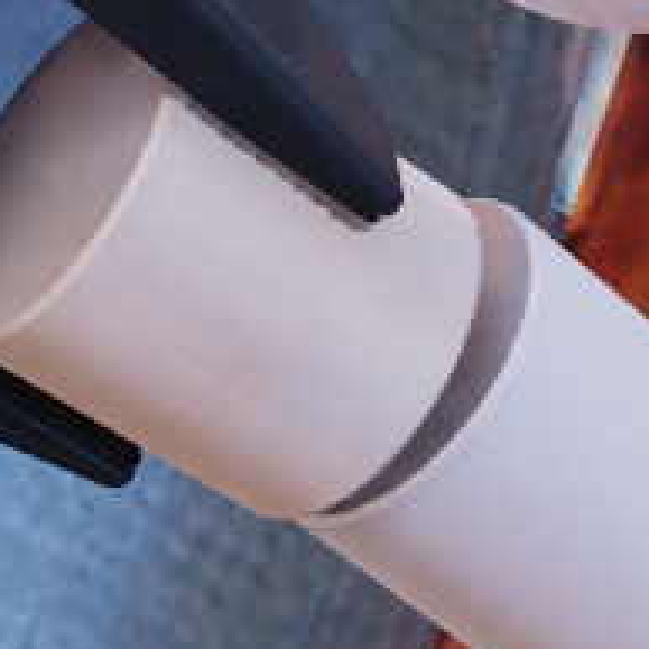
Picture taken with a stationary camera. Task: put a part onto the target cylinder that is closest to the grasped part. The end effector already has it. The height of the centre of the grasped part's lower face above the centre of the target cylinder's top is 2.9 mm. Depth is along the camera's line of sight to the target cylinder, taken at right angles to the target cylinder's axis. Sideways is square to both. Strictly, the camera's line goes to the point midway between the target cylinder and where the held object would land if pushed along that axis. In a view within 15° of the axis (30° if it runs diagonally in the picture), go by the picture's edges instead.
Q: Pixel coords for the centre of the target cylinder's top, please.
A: [389, 354]
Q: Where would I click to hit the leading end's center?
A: [356, 355]
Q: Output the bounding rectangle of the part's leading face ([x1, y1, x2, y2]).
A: [236, 190, 486, 523]
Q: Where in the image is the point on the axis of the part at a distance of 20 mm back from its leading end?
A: [158, 235]
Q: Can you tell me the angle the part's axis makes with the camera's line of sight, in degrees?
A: 61
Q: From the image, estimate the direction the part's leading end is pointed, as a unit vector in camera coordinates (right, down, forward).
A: [0.79, 0.44, 0.43]
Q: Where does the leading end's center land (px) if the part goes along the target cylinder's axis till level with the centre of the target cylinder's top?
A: [382, 374]
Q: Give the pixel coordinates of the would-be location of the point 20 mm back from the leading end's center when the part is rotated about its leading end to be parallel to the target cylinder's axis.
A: [174, 218]
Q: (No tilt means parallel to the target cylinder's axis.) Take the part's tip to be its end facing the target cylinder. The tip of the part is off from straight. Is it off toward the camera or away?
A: toward
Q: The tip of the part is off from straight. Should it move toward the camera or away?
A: away
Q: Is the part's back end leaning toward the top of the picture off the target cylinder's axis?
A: no
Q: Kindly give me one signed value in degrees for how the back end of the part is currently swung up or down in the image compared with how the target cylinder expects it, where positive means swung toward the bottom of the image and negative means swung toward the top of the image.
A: +5°
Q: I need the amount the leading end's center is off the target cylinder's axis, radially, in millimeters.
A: 2
